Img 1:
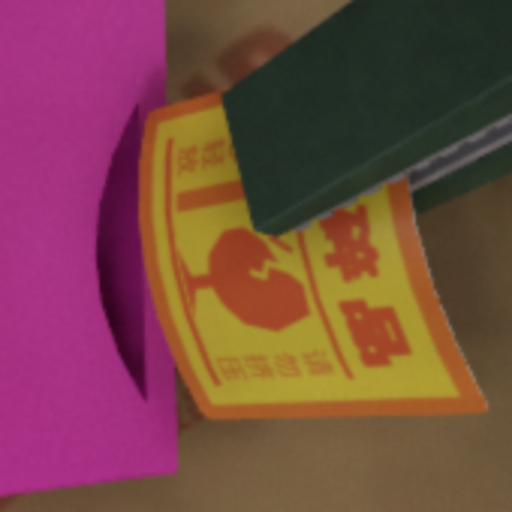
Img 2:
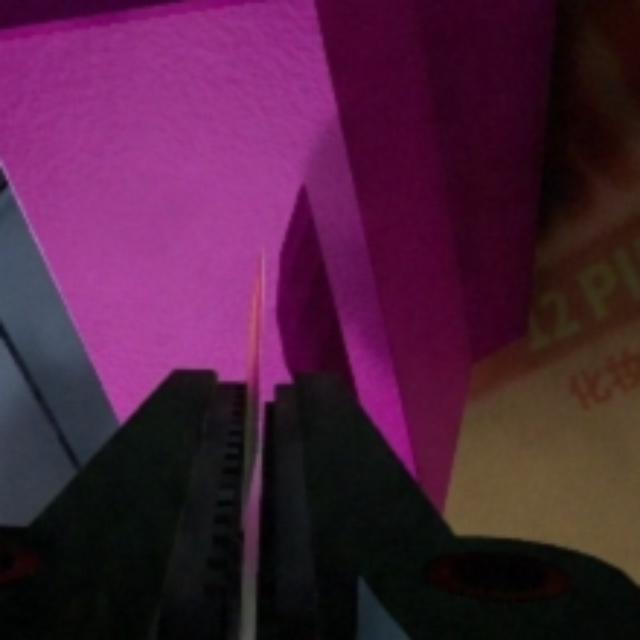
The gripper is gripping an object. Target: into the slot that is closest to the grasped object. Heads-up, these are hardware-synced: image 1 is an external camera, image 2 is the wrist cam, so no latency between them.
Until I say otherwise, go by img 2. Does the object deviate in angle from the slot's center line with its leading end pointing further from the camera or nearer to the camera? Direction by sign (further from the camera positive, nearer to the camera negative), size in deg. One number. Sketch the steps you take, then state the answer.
If it were straight, the object would be seen about 46° from end-on
It's seen about 28° from end-on
Its rear end leans 46 - 28 = 18° nearer to the camera, so its leading end points further from the camera
Final answer: 18
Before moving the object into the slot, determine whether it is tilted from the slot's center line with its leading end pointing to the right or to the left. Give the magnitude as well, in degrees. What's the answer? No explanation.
Left, 9 degrees
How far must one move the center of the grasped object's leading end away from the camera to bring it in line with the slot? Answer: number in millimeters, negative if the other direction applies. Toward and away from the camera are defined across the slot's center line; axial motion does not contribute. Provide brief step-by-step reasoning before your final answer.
Img 2: leading end at (288, 437), slot at (316, 361)
Img 1: leading end at (160, 264), slot at (118, 253)
Let g be the gap along the axis, d the offset away from img 2's camera, and s the offset to the right in img 2
s ≈ -0.5 mm
In img 2 it looks 10.5 mm out along the axis: 0.67 g + 0.74 d = 10.5
In img 1 it looks -0.1 mm across the axis (down is positive): 0.99 d + 0.16 s = -0.1
Solving: g = 15.7 mm, d = 0.0 mm
Final answer: 0.0
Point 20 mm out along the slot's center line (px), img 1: (176, 269)
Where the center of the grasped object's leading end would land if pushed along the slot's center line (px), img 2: (313, 359)
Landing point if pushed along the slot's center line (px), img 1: (116, 252)
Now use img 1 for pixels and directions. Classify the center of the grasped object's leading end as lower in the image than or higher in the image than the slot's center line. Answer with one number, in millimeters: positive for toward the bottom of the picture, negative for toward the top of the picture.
-0.1
